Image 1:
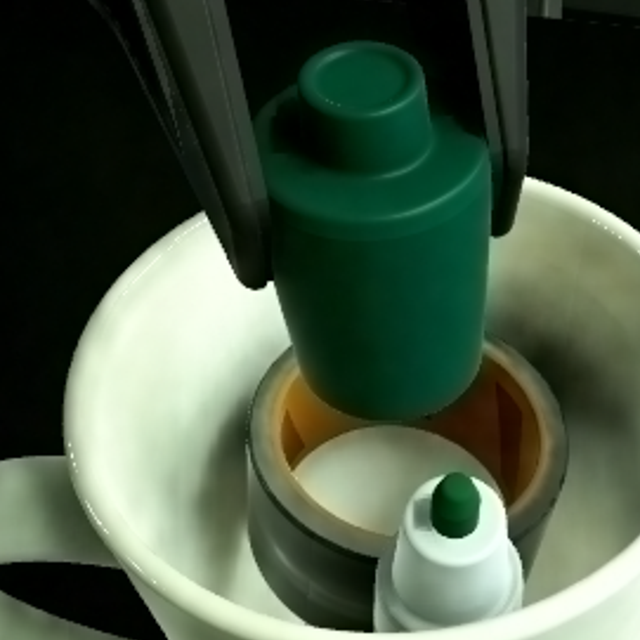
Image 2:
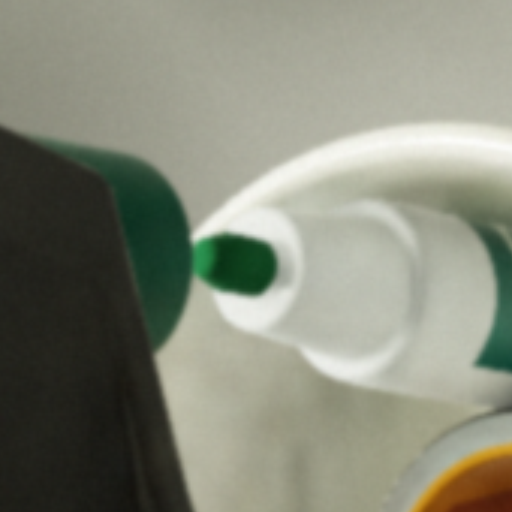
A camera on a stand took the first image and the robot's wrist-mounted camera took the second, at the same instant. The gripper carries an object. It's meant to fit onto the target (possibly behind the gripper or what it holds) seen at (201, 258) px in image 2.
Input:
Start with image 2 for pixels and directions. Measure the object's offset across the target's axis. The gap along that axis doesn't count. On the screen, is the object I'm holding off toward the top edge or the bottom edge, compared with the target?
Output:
bottom

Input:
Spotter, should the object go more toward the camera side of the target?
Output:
No
